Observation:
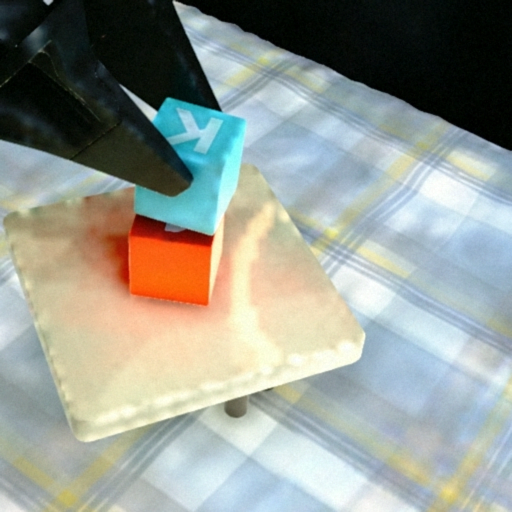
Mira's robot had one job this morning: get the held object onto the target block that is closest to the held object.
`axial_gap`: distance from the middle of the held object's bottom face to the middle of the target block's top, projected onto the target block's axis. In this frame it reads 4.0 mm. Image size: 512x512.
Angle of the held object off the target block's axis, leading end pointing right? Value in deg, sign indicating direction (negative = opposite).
-3
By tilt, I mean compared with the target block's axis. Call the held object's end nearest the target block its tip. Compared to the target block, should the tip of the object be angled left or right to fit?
Right.
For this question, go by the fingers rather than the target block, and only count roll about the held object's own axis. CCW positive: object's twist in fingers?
+2°
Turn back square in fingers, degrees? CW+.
+2°
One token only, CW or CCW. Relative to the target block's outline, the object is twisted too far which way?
CW
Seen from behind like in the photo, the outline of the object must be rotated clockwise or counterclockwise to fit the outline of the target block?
counterclockwise
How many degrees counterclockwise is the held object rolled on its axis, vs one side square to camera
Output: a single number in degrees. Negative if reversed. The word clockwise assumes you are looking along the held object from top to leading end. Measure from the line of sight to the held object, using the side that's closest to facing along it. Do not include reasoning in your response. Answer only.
-15
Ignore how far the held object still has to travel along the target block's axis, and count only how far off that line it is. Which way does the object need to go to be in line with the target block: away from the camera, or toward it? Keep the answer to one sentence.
It needs to go toward the camera.
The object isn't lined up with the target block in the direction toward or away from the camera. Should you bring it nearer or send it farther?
Nearer
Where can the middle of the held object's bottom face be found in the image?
(186, 199)
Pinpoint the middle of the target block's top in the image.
(178, 213)
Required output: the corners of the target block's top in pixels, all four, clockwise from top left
(146, 180), (225, 192), (212, 247), (127, 235)
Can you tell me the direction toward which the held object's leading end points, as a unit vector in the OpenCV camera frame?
[-0.13, 0.70, 0.70]
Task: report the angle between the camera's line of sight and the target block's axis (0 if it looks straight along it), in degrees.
48 deg
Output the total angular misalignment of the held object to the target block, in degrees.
3 deg
